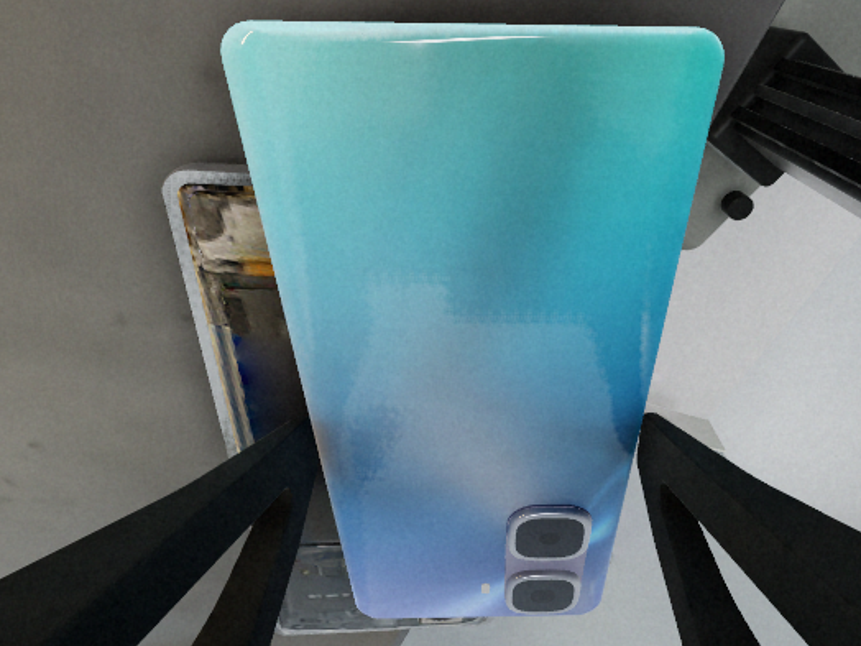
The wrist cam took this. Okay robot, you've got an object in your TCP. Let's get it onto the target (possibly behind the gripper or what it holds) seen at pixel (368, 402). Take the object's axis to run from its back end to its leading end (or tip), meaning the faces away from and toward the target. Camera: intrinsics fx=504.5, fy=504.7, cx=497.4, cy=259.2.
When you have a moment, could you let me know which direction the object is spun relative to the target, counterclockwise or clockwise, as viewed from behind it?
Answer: Counterclockwise

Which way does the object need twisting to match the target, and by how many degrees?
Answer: Clockwise, 4.8°

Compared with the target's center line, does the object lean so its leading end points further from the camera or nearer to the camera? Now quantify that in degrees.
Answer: Nearer, 0.8°

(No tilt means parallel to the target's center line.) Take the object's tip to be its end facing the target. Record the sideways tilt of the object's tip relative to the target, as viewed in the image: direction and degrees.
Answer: Right, 3.1°

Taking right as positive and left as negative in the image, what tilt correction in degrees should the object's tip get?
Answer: -3.1°

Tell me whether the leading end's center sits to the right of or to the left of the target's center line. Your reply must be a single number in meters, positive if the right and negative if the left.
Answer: 0.0247

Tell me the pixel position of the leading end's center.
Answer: (478, 424)

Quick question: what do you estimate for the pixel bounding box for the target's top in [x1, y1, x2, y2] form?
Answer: [159, 172, 540, 543]

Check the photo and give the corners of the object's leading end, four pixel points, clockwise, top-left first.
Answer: (213, 20), (731, 27), (598, 608), (358, 612)

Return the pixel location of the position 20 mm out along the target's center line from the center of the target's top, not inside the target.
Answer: (354, 479)

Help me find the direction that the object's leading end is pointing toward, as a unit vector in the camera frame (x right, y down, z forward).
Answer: [-0.02, -0.51, 0.86]

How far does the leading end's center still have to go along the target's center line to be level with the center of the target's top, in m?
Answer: 0.0074 m

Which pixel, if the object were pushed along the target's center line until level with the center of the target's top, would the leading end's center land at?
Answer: (476, 400)
